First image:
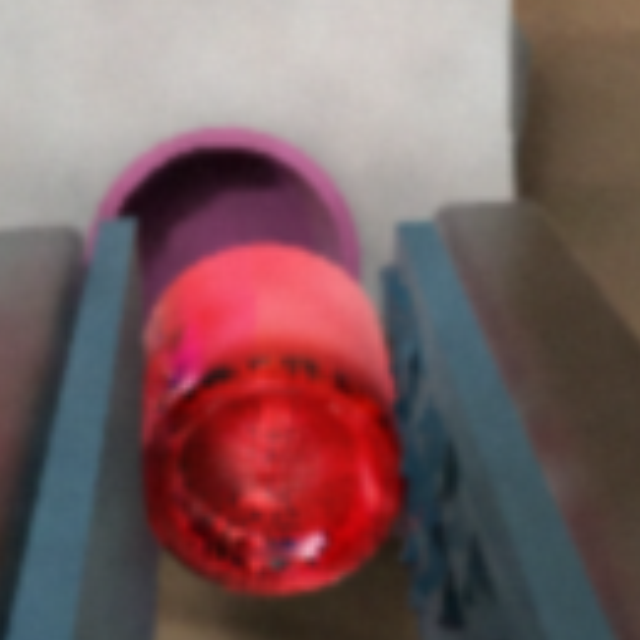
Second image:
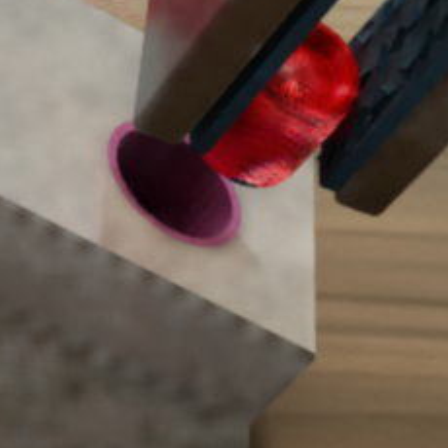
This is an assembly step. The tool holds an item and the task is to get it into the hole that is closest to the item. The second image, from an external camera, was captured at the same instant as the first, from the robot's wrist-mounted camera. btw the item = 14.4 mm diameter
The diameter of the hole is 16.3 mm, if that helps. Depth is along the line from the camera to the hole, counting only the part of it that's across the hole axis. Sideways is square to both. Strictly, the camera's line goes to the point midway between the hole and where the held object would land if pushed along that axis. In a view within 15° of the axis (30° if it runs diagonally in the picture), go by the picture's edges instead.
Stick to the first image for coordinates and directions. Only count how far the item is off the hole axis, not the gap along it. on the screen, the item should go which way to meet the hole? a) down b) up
b
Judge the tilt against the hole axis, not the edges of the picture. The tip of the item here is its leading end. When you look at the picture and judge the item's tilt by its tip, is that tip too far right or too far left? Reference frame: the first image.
The tip is too far right.
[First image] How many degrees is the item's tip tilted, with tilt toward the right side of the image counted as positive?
6.8°
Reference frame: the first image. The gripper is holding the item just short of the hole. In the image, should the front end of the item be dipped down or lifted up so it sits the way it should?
down
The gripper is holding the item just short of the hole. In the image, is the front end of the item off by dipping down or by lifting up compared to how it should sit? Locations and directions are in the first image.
up
